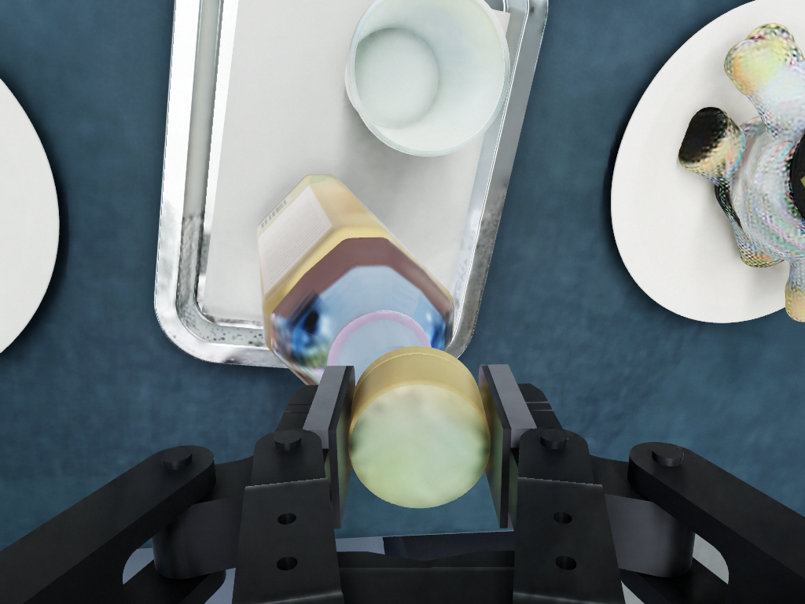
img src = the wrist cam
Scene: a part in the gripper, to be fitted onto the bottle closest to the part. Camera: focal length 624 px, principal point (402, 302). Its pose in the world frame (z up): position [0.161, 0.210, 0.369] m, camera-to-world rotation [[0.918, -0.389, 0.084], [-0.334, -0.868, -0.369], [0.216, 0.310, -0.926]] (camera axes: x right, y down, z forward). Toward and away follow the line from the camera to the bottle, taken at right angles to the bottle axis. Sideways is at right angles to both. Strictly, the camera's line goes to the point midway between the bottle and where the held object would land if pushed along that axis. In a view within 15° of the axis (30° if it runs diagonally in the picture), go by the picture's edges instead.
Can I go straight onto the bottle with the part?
No. Tilt the part's back end 11 deg right and 7 deg to the far side, pivoting on its leading end. Move the part 3.5 mm left and 6.8 mm to the far side. Then guide it straight on.

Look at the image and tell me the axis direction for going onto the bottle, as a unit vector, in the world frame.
[0.00, 0.00, -1.00]

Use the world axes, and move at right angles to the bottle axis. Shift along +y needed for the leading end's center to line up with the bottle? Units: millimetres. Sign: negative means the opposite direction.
-7.0

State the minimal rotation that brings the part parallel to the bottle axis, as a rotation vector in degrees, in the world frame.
[6, 11, 0]
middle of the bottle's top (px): (394, 389)
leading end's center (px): (416, 405)
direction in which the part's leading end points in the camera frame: [0.00, -0.29, 0.96]
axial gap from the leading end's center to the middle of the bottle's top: 25.1 mm
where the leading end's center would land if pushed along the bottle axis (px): (395, 364)
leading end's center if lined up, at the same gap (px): (414, 432)
